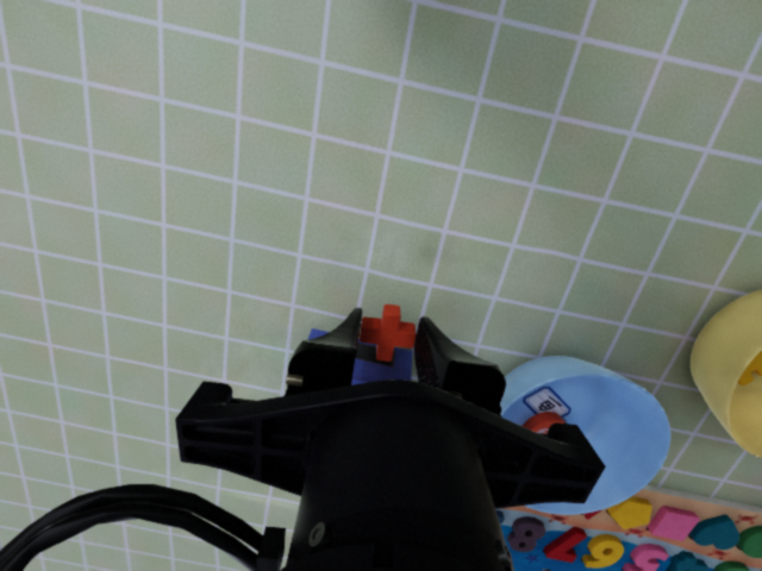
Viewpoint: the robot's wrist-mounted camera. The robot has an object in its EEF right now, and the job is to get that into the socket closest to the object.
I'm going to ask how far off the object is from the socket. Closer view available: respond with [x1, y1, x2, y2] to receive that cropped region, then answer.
[310, 270, 470, 430]
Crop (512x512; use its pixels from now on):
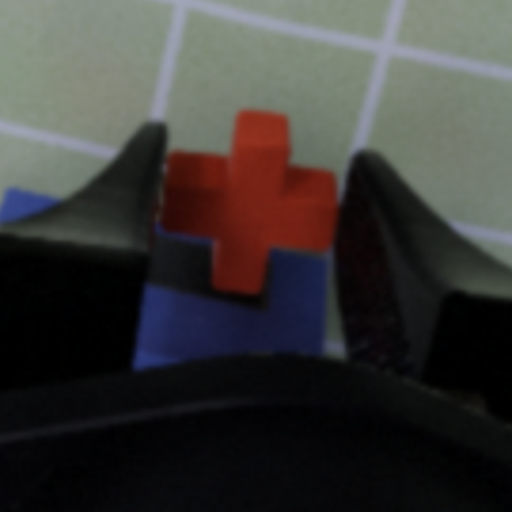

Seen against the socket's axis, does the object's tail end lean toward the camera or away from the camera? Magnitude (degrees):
9 degrees away

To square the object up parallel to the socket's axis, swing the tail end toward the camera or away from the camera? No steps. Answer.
toward

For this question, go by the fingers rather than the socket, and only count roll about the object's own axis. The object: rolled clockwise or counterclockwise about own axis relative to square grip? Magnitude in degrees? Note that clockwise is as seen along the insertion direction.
1 degree clockwise

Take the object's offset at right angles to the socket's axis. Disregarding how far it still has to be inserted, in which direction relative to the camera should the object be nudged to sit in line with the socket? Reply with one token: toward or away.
away

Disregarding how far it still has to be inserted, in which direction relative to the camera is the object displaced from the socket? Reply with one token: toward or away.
toward

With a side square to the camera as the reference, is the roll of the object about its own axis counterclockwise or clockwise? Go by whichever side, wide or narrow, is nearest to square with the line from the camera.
counterclockwise

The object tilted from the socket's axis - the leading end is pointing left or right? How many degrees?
5 degrees right

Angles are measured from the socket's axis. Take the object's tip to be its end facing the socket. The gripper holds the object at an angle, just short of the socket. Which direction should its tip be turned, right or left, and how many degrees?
Left, 5 degrees

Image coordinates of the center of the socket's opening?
(183, 265)

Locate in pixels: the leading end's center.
(236, 274)

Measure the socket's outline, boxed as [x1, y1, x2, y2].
[97, 224, 266, 308]

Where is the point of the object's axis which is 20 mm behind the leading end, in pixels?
(252, 187)

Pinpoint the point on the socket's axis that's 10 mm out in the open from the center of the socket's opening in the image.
(193, 231)

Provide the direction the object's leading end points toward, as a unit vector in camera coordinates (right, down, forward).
[-0.15, 0.89, 0.44]

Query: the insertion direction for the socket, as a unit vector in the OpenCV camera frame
[-0.20, 0.79, 0.58]

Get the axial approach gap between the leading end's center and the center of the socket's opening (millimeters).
8

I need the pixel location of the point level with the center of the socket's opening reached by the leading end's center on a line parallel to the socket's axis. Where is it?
(227, 302)

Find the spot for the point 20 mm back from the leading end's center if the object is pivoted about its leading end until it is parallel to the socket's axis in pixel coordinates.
(259, 200)

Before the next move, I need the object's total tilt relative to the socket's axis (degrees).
10
